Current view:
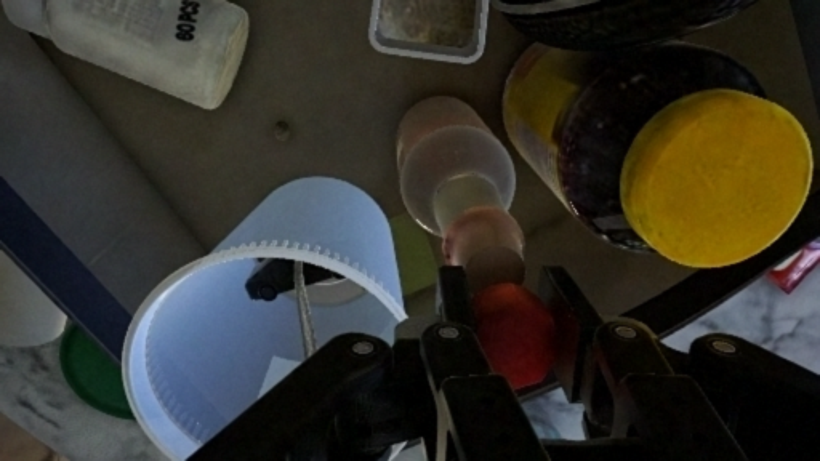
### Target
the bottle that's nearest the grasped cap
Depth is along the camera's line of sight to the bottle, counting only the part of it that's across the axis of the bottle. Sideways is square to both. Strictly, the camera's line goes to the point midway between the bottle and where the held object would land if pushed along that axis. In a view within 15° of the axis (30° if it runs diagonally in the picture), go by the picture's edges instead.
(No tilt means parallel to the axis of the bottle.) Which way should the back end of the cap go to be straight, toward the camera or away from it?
Away from the camera, by 5°.
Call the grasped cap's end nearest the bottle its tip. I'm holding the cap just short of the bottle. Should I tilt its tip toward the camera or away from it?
Toward the camera.
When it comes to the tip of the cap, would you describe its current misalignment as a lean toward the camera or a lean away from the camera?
Away
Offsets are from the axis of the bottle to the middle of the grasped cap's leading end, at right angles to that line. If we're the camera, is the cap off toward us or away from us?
away from us
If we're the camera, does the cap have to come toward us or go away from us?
toward us
